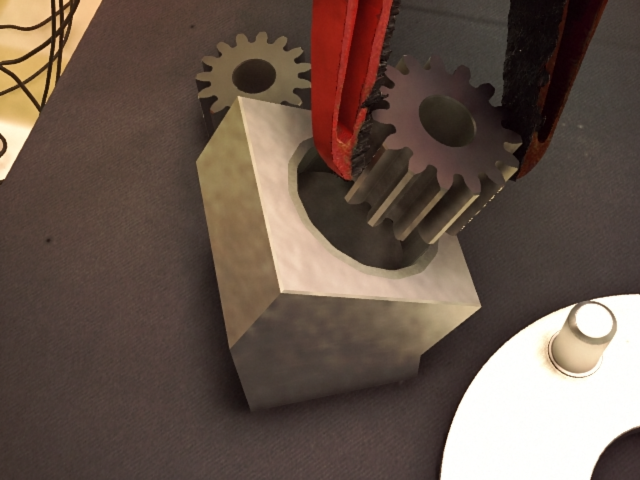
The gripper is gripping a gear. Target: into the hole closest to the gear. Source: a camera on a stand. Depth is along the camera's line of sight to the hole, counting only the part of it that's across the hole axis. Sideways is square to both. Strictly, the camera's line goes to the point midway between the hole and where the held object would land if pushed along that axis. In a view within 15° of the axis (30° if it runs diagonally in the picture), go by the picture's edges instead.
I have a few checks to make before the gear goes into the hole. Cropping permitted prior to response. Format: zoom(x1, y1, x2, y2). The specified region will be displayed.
zoom(220, 30, 500, 310)
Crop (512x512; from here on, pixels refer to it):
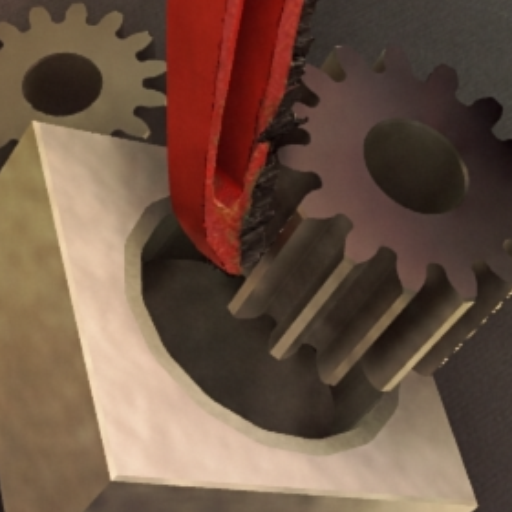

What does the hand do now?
Swing the gear's tail end 3° right and 10° away from the camera, pivoting on its leading end. Shift the gear 2.7 mm left and 1.8 mm toward the camera. Then guide it straight in.
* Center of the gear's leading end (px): (337, 265)
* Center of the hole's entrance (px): (267, 315)
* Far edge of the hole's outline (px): (326, 251)
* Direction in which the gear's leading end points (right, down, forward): [-0.34, 0.47, 0.81]
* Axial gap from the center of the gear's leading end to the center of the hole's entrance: 14.8 mm
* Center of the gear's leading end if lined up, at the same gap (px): (319, 258)
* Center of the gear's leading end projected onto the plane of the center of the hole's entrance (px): (285, 322)
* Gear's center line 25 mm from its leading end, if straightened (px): (437, 158)
